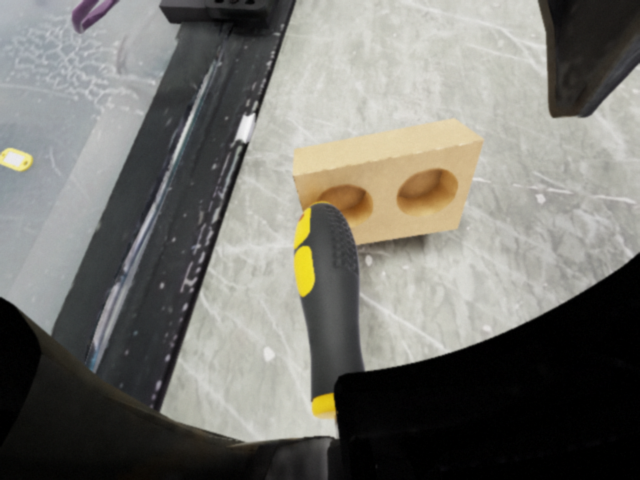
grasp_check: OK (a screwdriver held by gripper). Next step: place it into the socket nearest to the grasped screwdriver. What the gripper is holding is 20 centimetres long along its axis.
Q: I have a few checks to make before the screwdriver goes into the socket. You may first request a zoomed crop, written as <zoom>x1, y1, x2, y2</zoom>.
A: <zoom>200, 160, 440, 400</zoom>
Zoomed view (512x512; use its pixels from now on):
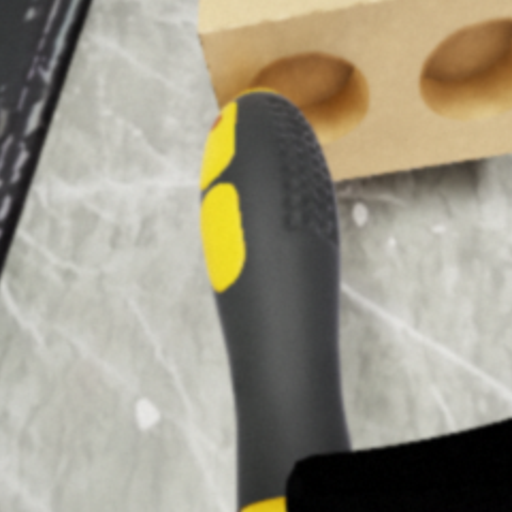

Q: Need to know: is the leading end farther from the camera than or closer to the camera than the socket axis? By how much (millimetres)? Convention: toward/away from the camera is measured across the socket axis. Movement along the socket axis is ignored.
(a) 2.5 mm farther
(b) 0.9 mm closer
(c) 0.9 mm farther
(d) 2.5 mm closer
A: d

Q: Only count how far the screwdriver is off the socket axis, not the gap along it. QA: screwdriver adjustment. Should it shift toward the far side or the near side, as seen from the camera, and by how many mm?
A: Far side, 2.5 mm

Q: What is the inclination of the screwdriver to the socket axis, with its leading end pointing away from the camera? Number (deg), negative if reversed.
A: -2

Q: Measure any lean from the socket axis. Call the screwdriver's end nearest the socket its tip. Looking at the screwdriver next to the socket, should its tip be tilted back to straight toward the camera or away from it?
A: Its tip should be tilted back away from the camera.

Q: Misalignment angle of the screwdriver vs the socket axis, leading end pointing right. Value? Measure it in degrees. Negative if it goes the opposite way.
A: 0
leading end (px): [258, 110]
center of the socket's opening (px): [307, 103]
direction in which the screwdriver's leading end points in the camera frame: [-0.06, -0.71, 0.70]
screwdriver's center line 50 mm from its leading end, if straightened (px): [270, 251]
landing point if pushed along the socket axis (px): [257, 104]
